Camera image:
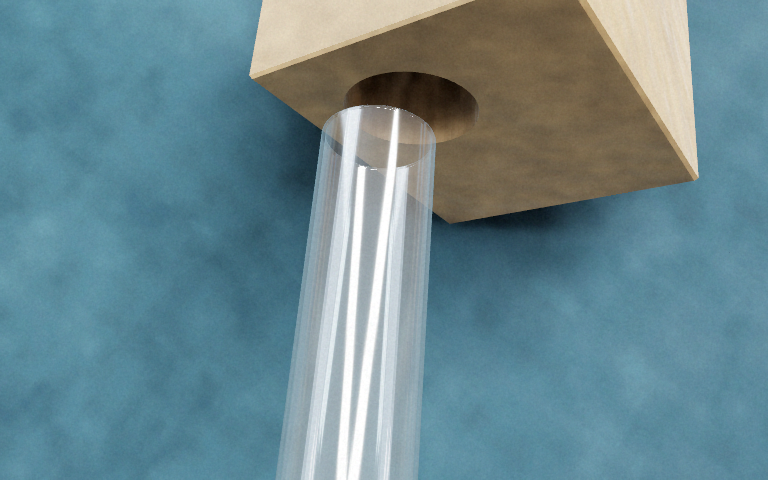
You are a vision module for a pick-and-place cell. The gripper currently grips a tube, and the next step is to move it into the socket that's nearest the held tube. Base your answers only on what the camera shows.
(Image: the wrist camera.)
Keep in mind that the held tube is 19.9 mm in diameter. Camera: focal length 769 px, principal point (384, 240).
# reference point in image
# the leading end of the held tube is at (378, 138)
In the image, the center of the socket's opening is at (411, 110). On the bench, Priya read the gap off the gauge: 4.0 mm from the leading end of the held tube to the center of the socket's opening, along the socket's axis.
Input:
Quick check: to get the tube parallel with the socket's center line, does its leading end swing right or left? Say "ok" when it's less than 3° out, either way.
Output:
ok

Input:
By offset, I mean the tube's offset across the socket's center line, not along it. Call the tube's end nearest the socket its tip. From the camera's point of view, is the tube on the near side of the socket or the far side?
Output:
The far side.

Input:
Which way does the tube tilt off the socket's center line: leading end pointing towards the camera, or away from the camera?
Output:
away

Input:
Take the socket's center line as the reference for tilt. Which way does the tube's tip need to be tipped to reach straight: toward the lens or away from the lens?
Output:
Toward the lens, by 5°.

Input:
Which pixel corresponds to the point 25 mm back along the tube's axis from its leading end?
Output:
(366, 268)

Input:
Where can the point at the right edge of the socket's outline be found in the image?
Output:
(478, 117)

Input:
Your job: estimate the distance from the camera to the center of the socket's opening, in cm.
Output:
13.4 cm

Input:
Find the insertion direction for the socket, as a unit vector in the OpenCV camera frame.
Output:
[0.09, -0.93, 0.37]

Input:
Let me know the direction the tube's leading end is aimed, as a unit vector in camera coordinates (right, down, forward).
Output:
[0.07, -0.89, 0.45]

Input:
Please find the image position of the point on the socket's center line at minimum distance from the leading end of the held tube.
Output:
(409, 131)

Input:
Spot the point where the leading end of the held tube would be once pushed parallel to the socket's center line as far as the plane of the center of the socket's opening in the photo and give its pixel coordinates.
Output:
(380, 118)

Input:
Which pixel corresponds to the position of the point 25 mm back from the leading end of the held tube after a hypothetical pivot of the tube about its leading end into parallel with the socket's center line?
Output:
(364, 273)
